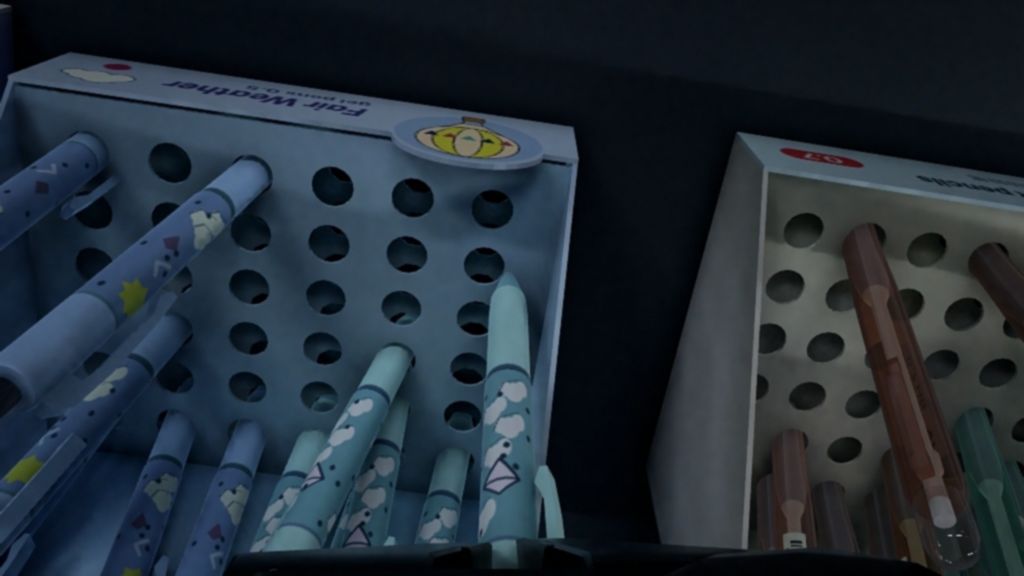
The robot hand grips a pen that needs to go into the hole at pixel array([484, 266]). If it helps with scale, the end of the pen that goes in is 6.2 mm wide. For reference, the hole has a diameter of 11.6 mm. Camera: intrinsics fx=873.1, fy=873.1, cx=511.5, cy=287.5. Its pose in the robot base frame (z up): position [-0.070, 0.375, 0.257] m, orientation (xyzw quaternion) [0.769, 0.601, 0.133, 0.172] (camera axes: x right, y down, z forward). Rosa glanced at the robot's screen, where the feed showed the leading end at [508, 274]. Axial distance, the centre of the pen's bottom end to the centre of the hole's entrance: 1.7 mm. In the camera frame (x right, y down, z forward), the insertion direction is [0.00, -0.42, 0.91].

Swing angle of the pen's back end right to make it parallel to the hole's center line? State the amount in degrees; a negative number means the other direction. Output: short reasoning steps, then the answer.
Leading end at [508, 274]
50 mm back along its center line: [508, 381]
If it were straight, that would be at [507, 363]
The difference has a component of 2.4 px right
At about 4.29 px/mm, that's 2.4 / 4.29 = 0.6 mm
Its back end leans asin(0.6 / 50) = 1° that way, so its leading end points left
Answer: -1
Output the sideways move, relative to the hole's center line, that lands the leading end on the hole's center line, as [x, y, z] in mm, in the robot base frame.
[-3.5, -6.2, 0.0]
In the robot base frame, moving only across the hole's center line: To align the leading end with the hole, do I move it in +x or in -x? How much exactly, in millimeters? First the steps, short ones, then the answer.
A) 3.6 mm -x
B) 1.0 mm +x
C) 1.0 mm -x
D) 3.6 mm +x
Move right ≈ -7.0 mm, along [0.29, 0.96, 0.00]
Move away from the camera ≈ -1.6 mm, along [0.96, -0.29, 0.00]
x: -7.0 × 0.29 + -1.6 × 0.96 = -3.6 mm
Answer: A
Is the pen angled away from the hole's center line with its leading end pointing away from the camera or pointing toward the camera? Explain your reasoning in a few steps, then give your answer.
If it were straight, the pen would be seen about 24° from end-on
It's seen about 30° from end-on
Its back end leans 30 - 24 = 6° away from the camera, so its leading end points toward the camera
Answer: Toward
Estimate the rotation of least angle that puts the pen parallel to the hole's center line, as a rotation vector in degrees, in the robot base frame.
[-1, -6, 0]
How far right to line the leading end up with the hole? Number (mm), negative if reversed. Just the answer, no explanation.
-7.0
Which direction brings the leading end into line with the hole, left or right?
Left
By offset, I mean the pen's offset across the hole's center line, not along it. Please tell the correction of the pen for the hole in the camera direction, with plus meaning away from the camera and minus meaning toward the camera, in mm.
-1.6 mm
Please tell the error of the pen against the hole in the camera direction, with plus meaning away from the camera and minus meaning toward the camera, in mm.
+1.6 mm
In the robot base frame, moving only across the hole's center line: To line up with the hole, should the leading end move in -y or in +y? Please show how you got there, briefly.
Move right ≈ -7.0 mm, along [0.29, 0.96, 0.00]
Move away from the camera ≈ -1.6 mm, along [0.96, -0.29, 0.00]
y: -7.0 × 0.96 + -1.6 × -0.29 = -6.3 mm
Answer: -y
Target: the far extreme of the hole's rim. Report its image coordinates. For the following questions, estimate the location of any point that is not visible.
[483, 285]
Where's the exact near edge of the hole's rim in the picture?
[484, 247]
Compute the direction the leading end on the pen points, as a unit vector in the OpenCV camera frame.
[0.00, -0.51, 0.86]
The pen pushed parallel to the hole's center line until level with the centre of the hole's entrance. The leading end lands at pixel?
[508, 272]
